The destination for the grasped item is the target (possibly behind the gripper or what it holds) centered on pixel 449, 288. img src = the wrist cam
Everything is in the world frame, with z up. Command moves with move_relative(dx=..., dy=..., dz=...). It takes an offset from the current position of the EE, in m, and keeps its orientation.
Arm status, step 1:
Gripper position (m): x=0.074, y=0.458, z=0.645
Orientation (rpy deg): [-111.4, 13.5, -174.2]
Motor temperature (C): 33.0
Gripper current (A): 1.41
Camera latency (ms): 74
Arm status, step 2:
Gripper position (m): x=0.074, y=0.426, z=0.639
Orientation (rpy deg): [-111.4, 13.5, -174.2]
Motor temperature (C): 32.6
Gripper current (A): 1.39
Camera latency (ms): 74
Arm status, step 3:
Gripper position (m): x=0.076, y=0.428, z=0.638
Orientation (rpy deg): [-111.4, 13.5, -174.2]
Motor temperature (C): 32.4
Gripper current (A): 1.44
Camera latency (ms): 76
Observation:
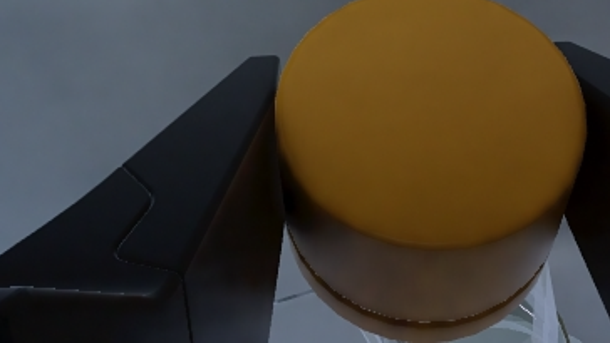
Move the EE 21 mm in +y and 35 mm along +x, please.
move_relative(dx=0.035, dy=0.021, dz=0.000)

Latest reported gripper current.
1.44 A

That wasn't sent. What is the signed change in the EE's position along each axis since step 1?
x=0.002, y=-0.030, z=-0.007
